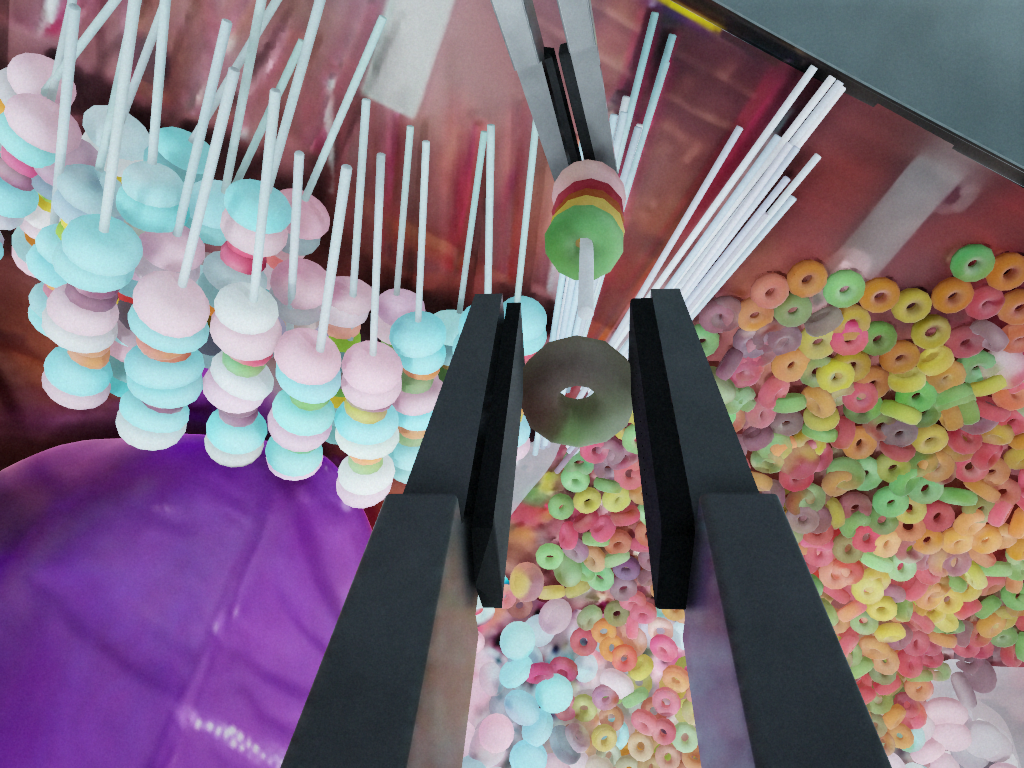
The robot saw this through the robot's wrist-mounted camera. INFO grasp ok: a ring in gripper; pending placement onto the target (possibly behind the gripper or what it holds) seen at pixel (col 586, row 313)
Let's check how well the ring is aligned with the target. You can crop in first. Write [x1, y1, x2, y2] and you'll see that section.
[440, 240, 730, 530]
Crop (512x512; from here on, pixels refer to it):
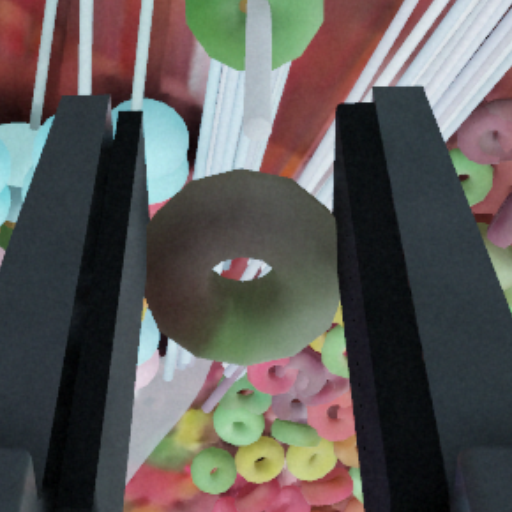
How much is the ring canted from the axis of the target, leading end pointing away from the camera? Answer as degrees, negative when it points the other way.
0
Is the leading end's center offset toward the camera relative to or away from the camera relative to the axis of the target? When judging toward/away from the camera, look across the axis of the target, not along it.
toward
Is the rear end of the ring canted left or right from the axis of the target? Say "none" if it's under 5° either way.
none
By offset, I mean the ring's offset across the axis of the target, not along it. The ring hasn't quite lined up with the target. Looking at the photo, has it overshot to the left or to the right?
It has overshot to the left.
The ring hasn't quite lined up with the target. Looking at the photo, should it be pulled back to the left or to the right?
It should be pulled back to the right.
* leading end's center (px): (242, 243)
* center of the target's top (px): (258, 130)
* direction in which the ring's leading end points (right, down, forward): [0.07, -0.58, 0.81]
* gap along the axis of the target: 29.1 mm
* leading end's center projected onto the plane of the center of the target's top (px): (243, 89)
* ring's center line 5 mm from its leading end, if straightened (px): (242, 277)
